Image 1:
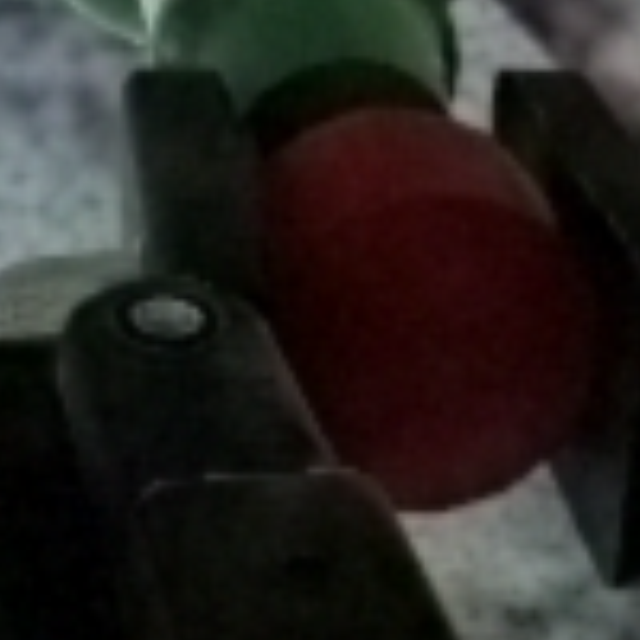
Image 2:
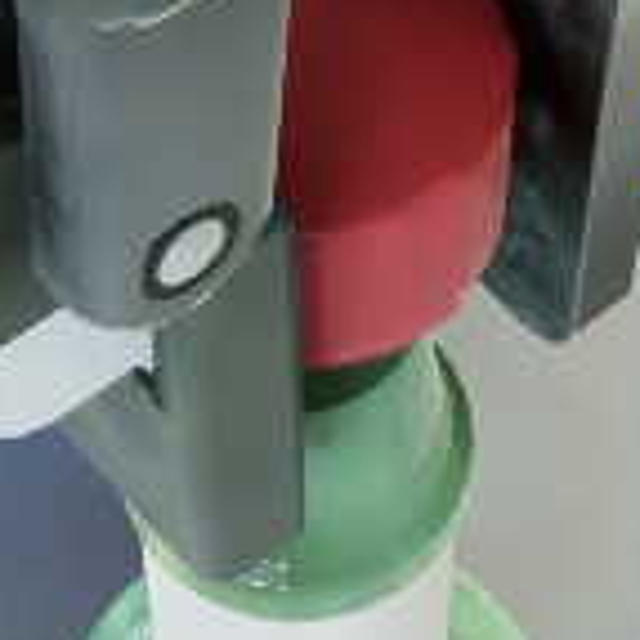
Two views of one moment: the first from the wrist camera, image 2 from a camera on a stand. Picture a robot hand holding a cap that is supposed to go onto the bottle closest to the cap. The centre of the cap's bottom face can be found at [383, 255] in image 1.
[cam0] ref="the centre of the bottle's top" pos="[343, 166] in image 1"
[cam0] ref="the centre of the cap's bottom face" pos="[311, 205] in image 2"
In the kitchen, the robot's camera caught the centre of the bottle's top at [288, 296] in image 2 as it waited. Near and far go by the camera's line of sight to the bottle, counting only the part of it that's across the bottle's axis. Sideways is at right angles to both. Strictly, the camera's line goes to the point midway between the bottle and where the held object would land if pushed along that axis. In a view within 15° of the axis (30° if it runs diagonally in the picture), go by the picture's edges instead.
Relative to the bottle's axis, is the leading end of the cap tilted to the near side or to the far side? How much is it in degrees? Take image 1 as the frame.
far side, 1°

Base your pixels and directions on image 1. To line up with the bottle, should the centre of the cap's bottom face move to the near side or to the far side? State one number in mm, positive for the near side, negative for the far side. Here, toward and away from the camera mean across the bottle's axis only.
2

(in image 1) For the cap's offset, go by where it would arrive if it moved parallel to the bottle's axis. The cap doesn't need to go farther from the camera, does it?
No, it doesn't.
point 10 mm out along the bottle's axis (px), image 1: [366, 226]
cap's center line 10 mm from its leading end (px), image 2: [307, 107]
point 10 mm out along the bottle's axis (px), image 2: [284, 211]
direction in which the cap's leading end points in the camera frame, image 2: [0.12, 0.57, 0.82]
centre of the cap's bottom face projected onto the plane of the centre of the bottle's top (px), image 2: [315, 304]
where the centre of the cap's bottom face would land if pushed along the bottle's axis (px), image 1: [355, 184]

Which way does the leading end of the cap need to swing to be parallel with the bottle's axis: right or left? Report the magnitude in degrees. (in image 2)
left, 1°

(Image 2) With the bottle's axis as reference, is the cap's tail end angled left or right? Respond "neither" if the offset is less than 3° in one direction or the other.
neither

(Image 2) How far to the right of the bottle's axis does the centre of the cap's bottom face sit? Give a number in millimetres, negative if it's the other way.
2

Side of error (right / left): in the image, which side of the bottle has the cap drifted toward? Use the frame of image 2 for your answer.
Right
